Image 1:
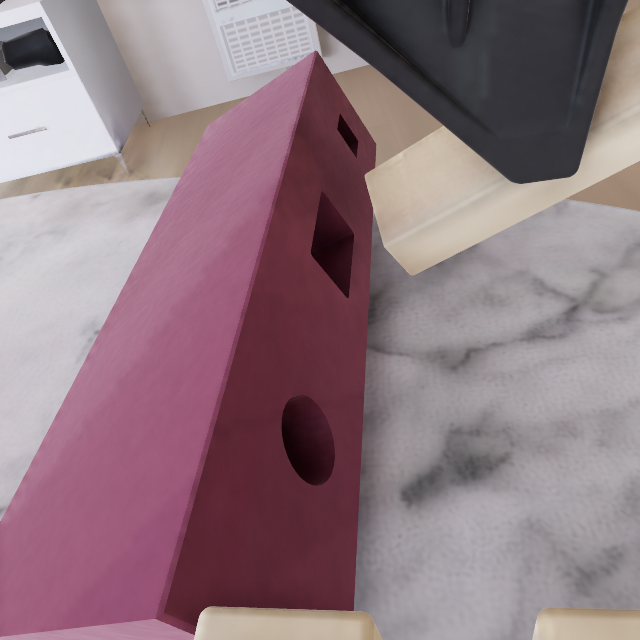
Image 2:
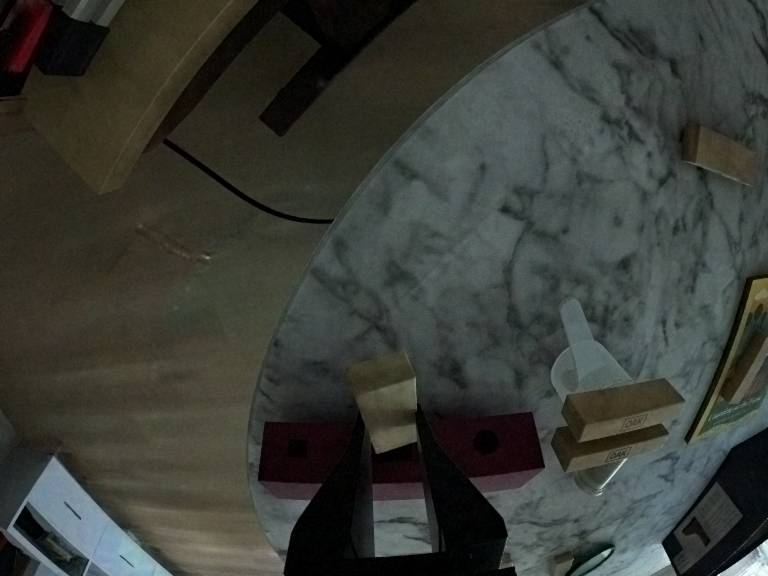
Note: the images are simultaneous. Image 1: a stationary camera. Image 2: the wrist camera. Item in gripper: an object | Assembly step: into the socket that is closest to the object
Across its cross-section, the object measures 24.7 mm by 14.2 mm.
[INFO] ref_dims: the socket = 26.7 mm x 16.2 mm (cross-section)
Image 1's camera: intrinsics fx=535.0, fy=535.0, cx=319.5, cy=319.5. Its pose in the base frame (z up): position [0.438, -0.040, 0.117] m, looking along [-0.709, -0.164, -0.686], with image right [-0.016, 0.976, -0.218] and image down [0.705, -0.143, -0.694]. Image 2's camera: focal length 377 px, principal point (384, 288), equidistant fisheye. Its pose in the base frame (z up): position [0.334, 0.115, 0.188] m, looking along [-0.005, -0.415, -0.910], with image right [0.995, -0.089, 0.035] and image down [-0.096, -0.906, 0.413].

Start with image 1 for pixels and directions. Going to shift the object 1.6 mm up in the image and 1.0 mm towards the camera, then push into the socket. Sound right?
Not yet. Tilt the object's back end 4° down in the image and 4° towards the camera, pivoting on its leading end. Turn it 15° clockwise, as seen from its back end. Then make that move, and slide it straight in.
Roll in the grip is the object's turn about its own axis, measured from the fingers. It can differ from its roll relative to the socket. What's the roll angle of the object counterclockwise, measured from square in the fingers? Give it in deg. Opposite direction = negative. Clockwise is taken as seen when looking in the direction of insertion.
14
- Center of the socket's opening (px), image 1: (334, 242)
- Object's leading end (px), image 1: (386, 225)
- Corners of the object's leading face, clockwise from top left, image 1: (362, 173), (389, 206), (411, 278), (382, 248)
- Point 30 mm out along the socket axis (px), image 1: (446, 188)
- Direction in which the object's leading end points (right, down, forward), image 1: [-0.82, 0.42, 0.40]
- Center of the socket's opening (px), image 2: (392, 448)
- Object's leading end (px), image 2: (393, 437)
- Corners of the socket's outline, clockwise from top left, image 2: (369, 436), (414, 434), (416, 460), (370, 461)
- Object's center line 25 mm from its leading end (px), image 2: (389, 420)
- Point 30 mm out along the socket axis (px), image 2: (394, 429)
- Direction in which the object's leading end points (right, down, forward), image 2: [0.09, 0.67, 0.73]
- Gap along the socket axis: 13.7 mm
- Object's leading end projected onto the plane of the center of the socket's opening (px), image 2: (392, 445)
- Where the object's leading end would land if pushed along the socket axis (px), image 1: (338, 248)
